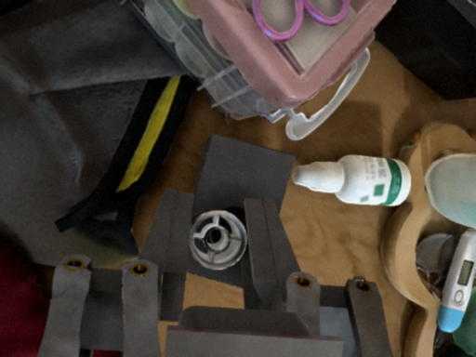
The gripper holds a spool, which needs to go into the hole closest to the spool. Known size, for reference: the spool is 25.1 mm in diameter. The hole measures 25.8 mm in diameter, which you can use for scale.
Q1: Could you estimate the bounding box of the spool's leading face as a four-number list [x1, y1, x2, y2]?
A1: [186, 208, 238, 260]
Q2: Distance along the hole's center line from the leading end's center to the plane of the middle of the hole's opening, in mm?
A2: Can't tell exactly from nearly end-on: roughly 1 to 25 mm. A look from the side would help.
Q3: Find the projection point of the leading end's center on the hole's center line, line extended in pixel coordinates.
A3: (232, 234)
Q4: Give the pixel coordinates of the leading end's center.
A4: (212, 234)
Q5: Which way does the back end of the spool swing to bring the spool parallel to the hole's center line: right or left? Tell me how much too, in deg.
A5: 10° left
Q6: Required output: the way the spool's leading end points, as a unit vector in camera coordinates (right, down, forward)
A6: [-0.12, 0.06, 0.99]
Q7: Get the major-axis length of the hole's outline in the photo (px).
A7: 52
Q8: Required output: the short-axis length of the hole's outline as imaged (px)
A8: 51
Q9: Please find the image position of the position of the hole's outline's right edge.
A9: (259, 232)
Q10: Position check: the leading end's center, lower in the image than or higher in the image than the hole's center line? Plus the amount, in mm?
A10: 0 mm
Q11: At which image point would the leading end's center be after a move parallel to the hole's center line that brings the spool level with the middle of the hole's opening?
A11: (214, 232)
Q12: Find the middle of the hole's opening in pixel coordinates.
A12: (234, 232)
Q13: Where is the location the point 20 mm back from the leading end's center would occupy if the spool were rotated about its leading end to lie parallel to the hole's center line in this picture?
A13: (207, 239)
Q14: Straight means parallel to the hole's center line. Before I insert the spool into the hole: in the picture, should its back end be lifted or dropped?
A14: Dropped
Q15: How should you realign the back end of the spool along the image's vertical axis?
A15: Tilt it down
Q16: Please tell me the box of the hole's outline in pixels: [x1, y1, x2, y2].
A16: [208, 206, 259, 257]
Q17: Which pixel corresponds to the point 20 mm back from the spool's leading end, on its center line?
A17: (215, 237)
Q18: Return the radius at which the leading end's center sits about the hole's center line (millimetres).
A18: 10
